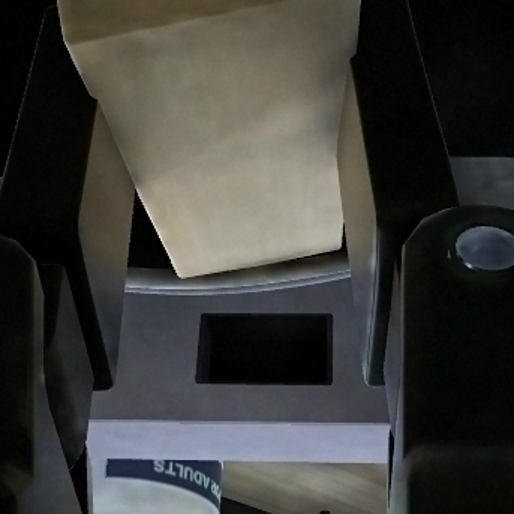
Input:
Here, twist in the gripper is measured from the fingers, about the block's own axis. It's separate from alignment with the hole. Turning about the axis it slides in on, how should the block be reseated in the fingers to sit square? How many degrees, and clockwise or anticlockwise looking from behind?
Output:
9 degrees clockwise
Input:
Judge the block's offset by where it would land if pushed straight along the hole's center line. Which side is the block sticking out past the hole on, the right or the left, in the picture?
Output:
right
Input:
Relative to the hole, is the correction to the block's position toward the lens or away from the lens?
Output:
Away from the lens
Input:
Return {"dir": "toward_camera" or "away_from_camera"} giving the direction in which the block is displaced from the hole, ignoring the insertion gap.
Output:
{"dir": "toward_camera"}
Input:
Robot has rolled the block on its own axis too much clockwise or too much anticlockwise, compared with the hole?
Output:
anticlockwise
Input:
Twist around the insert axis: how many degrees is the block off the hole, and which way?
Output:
13°, counterclockwise
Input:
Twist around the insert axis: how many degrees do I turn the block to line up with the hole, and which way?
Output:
13°, clockwise
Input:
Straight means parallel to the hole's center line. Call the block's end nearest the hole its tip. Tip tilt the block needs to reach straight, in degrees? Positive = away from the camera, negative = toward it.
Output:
-17°
